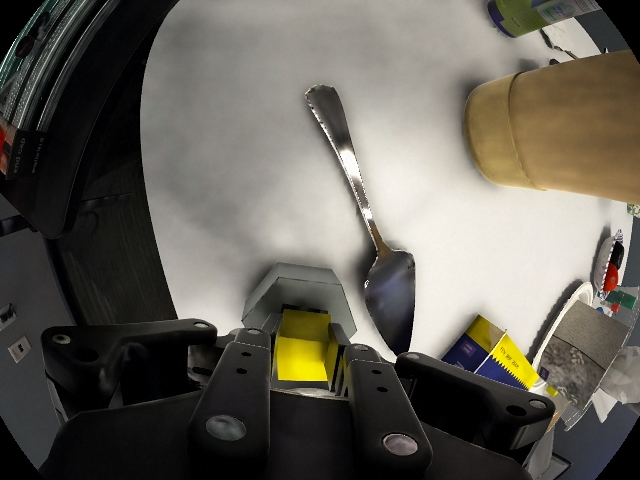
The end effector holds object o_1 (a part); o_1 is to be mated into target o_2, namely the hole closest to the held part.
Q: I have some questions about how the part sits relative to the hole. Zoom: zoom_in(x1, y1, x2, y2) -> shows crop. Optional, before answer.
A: zoom_in(260, 270, 360, 370)
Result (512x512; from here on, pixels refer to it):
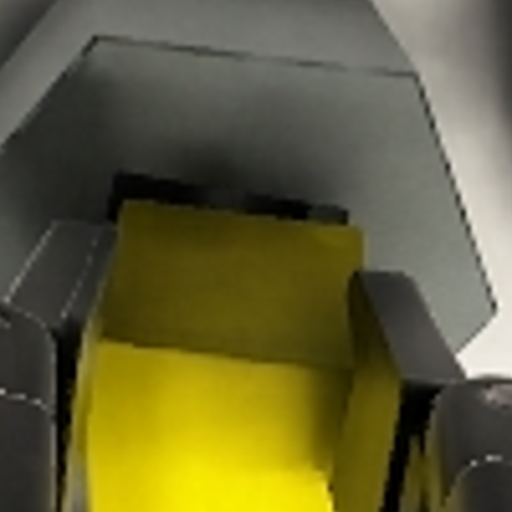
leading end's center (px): (241, 316)
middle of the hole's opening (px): (213, 298)
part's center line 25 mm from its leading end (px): (221, 447)
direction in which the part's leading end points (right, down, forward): [0.04, -0.22, 0.97]
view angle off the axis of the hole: 34°
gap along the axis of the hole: 3.7 mm
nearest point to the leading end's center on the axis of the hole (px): (217, 315)
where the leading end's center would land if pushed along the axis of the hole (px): (237, 300)
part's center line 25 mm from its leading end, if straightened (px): (273, 448)
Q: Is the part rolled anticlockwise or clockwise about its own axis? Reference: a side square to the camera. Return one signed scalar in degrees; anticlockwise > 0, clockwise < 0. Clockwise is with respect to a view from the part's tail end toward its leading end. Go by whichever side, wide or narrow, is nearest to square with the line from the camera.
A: +6
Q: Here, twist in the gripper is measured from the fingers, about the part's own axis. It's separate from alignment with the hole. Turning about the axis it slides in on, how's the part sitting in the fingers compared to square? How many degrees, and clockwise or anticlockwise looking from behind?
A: 8 degrees anticlockwise
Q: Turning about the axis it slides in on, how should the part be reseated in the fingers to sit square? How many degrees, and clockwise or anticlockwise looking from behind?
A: 8 degrees clockwise
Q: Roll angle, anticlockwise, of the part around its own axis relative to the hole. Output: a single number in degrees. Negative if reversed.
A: +9
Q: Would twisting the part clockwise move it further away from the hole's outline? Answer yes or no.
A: No
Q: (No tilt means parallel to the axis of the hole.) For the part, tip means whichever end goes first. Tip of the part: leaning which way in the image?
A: Right
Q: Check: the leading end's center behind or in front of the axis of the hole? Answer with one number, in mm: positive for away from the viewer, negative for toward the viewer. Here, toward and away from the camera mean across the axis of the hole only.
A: +1.0
